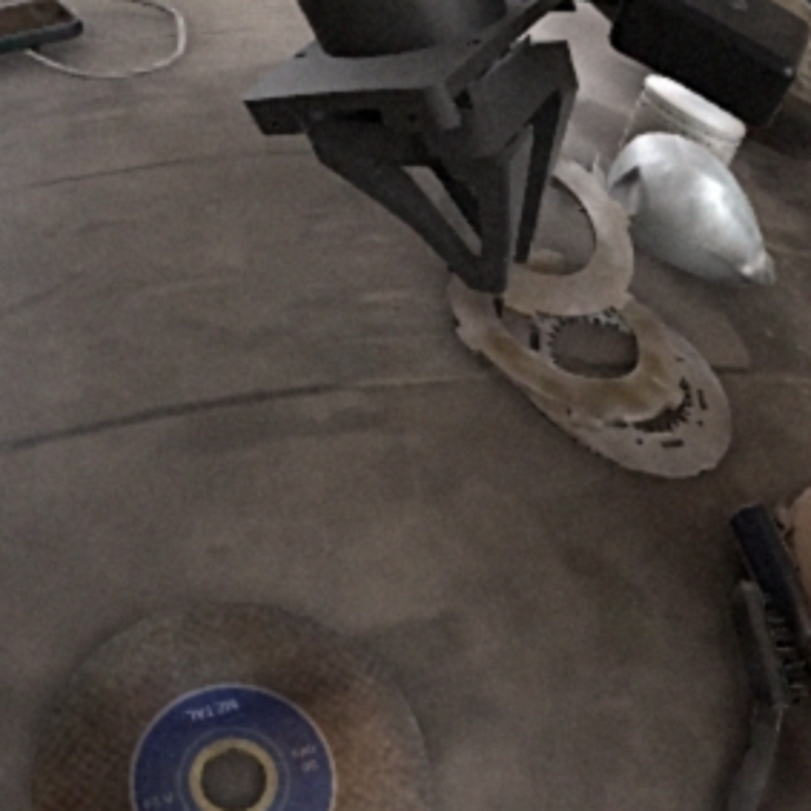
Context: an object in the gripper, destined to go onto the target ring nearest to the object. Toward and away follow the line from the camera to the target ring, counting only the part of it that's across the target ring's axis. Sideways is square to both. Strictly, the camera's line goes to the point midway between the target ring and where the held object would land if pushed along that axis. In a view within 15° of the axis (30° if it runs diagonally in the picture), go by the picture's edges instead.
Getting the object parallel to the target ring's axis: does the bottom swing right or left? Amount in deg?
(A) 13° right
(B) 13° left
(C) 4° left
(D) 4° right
A

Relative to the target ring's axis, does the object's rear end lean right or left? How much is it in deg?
right, 13°

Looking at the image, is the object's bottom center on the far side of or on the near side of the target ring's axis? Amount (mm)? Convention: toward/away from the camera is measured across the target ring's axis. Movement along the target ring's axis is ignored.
far side, 29 mm

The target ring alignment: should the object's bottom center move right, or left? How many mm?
right, 31 mm

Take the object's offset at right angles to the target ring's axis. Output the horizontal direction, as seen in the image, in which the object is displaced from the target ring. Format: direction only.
left

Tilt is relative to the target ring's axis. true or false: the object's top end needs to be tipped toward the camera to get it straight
false
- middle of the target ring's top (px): (569, 323)
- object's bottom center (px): (525, 215)
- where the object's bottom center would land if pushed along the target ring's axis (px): (511, 255)
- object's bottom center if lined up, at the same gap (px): (588, 282)
